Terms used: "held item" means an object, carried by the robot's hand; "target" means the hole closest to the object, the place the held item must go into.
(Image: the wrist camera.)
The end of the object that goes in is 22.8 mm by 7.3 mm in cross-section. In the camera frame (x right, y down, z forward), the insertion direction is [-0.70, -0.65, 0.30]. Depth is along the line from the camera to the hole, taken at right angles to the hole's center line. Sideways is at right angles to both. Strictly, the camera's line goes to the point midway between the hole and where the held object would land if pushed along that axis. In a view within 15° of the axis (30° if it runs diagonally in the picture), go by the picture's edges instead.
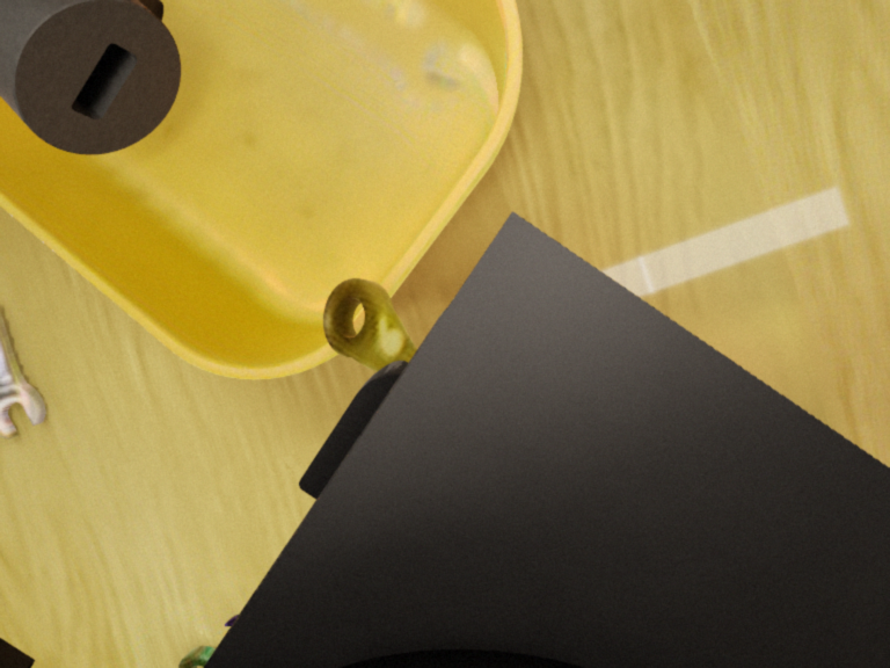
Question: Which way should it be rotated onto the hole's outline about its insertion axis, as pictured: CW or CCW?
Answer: CW

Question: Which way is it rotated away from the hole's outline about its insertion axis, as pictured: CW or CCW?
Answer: CCW

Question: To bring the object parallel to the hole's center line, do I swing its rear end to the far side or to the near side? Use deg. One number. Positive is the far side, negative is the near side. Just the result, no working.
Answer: +14

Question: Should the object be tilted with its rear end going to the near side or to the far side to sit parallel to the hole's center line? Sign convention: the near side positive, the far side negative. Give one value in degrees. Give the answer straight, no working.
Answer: -14

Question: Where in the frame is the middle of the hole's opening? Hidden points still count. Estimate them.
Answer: (105, 83)

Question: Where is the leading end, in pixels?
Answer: (336, 297)

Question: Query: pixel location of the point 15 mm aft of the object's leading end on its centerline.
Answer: (365, 325)

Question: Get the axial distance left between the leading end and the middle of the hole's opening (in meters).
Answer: 0.123

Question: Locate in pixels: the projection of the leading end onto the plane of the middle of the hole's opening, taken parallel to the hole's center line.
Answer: (113, 77)

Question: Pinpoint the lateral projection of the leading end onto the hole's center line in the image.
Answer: (327, 304)
